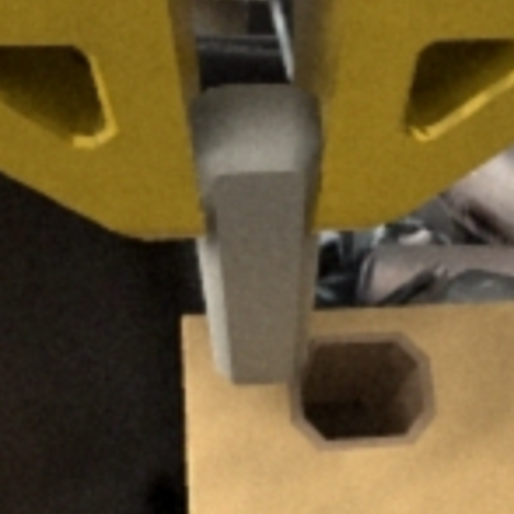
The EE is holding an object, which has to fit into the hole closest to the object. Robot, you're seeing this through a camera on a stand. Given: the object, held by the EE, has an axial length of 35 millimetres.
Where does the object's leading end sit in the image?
(260, 359)
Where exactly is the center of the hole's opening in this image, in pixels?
(361, 389)
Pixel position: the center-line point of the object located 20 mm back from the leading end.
(258, 250)
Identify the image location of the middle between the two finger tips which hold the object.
(254, 193)
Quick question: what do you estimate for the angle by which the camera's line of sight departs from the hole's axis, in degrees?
17°
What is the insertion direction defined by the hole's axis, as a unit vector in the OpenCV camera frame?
[-0.16, 0.35, 0.92]
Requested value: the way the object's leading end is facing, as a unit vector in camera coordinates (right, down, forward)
[-0.10, 0.41, 0.91]
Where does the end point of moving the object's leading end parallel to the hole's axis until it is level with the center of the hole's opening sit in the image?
(259, 367)
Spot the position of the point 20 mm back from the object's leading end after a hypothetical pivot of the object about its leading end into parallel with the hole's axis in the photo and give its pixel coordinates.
(276, 268)
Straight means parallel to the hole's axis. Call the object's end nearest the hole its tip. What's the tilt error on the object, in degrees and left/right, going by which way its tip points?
4° right
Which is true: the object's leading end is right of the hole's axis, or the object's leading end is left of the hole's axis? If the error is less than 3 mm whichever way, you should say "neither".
Left
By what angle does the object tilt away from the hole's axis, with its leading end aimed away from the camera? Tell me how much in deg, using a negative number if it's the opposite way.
-2
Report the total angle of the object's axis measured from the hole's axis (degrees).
5°
